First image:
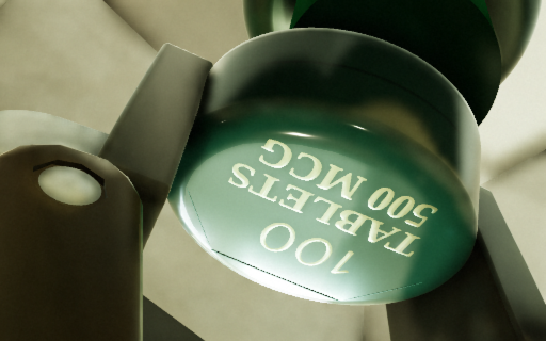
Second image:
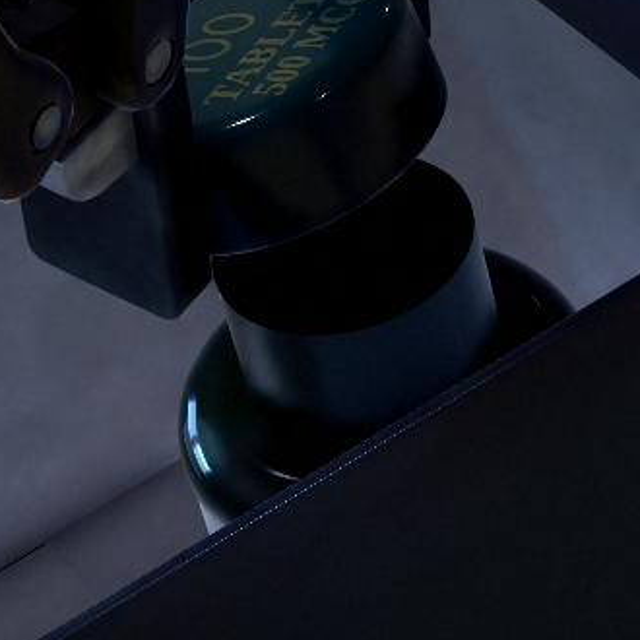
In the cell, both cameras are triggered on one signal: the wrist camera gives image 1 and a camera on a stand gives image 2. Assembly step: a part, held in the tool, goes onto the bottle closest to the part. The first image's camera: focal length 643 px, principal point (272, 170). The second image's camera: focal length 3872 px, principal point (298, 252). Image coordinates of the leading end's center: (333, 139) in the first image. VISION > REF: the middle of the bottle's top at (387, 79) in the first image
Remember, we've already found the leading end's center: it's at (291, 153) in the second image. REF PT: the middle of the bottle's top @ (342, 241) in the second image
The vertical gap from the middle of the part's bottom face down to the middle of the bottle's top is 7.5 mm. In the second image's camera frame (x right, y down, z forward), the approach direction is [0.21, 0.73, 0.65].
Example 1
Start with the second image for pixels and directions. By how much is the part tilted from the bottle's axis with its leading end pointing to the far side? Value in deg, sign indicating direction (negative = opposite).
-12
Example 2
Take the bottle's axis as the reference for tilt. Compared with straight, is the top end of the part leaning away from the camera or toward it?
Away
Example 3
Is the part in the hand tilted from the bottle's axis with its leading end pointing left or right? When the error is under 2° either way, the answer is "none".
Right
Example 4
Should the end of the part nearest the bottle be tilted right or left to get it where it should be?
left
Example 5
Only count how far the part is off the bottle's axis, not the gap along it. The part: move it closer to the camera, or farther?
Closer
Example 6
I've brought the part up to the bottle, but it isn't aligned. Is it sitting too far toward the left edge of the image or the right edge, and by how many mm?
The left edge, 2.9 mm
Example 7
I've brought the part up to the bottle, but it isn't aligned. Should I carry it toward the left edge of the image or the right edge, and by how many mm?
The right edge, 2.9 mm
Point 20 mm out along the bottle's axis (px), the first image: (388, 163)
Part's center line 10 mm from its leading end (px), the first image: (318, 195)
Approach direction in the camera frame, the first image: [0.13, -0.60, 0.79]
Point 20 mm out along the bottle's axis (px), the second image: (306, 110)
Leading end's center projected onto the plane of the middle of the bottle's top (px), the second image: (305, 202)
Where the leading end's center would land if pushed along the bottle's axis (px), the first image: (336, 111)
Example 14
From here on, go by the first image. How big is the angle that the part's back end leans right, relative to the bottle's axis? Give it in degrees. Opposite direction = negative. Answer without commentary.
-8
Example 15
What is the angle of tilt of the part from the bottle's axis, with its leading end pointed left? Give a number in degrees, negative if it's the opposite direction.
-8
